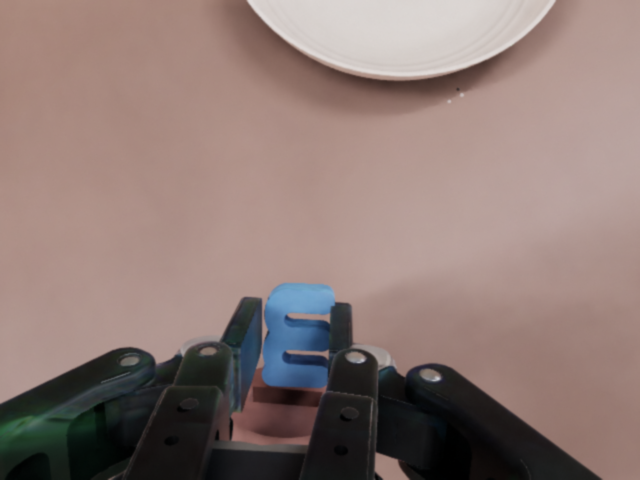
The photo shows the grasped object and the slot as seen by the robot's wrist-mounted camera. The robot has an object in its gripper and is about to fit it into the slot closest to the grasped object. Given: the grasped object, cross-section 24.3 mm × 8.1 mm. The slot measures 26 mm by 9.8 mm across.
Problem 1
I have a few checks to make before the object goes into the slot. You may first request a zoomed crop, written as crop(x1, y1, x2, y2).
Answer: crop(210, 270, 380, 440)
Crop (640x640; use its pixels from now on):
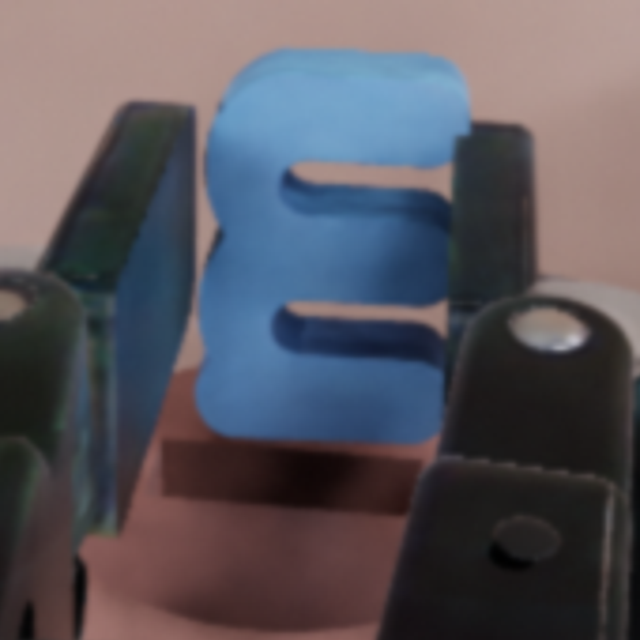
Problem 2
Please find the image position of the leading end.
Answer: [320, 422]
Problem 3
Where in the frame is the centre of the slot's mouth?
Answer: [286, 476]
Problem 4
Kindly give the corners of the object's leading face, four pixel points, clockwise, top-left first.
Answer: [213, 394], [432, 409], [433, 453], [203, 437]
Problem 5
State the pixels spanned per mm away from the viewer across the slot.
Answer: 5.9
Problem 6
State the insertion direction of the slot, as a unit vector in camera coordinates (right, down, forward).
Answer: [-0.06, 0.97, 0.23]
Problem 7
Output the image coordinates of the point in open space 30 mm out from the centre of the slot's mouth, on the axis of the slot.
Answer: [302, 186]
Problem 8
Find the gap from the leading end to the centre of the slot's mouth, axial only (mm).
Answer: 5
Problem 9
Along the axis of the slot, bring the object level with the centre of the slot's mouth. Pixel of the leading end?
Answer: [318, 469]
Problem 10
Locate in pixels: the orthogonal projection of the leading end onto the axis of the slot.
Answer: [289, 429]
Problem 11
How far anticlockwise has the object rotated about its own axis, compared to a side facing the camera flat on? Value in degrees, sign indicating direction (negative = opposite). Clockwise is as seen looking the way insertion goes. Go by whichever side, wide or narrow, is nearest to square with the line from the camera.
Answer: -2
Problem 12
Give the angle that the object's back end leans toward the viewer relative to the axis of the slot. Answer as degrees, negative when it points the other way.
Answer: -1
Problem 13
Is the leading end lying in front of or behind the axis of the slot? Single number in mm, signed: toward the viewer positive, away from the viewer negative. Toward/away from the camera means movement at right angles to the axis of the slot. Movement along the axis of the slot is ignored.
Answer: -1
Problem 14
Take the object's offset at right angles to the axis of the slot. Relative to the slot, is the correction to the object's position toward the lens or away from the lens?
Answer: Toward the lens
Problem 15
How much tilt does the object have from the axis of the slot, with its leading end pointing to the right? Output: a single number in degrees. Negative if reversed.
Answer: 0
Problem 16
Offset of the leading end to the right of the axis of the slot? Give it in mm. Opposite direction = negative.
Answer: 3
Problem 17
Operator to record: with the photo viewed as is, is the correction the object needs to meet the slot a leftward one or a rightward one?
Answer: Leftward
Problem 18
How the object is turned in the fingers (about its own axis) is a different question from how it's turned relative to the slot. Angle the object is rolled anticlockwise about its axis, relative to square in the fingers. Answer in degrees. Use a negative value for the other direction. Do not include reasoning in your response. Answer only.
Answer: 1
